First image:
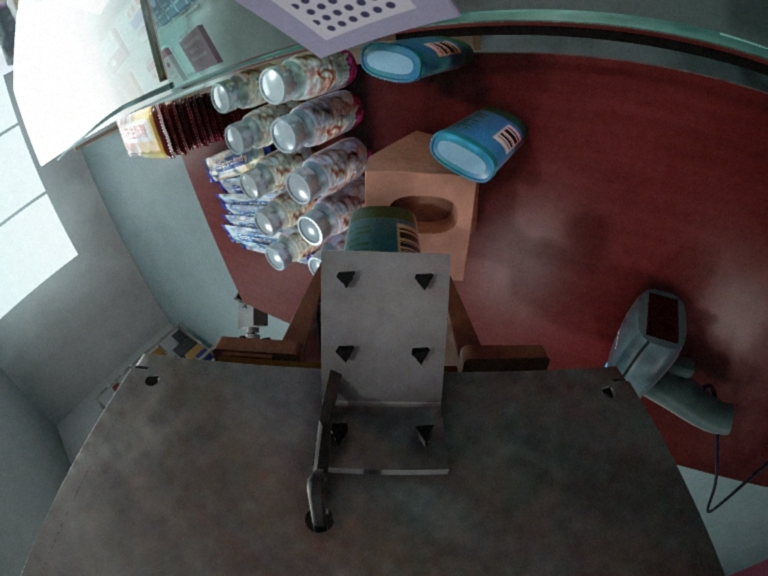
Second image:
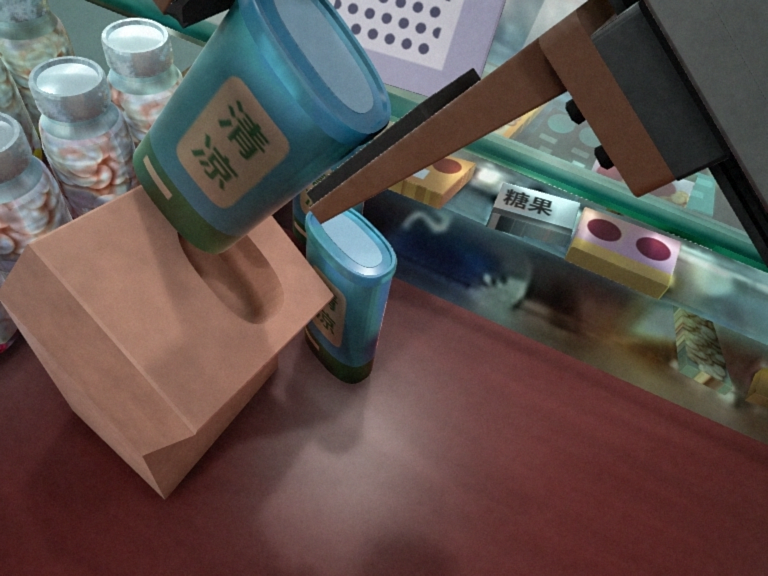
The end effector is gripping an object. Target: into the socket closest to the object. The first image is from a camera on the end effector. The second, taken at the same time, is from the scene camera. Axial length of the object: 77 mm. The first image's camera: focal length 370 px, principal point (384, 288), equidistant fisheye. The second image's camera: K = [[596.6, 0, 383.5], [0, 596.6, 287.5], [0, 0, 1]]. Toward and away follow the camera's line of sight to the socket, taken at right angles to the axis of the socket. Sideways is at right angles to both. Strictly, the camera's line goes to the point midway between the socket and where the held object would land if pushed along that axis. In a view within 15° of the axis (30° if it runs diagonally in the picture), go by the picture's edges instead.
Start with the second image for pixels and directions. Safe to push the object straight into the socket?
Not yet. Swing the object's rear end 5° further from the camera, pivoting on its leading end. Move the object 24.4 mm toward the bottom of the picture. Then slide it straight in.
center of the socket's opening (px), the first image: (423, 215)
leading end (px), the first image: (382, 222)
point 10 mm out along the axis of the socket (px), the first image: (424, 221)
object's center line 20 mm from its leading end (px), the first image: (382, 238)
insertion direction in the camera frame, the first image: [0.02, -0.53, 0.85]
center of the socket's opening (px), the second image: (233, 265)
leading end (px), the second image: (188, 196)
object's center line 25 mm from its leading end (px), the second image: (222, 160)
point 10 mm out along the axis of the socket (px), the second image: (248, 253)
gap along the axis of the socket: 7.5 mm
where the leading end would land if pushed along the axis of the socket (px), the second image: (177, 207)
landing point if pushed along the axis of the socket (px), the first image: (383, 217)
